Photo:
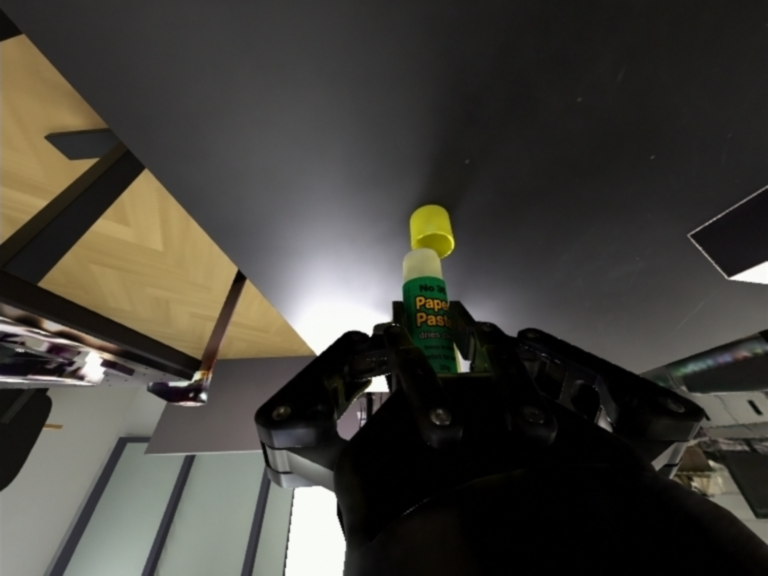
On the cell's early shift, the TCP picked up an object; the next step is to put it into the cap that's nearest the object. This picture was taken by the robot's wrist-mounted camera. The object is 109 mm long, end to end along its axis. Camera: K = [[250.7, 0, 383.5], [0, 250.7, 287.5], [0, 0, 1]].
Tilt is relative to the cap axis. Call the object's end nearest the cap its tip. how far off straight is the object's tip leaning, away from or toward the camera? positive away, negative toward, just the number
-6.6°
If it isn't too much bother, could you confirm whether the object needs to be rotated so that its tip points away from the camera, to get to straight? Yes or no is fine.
Yes
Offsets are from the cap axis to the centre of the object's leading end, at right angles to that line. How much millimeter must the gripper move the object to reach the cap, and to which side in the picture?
10 mm to the right
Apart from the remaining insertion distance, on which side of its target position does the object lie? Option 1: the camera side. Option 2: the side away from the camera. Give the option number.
2
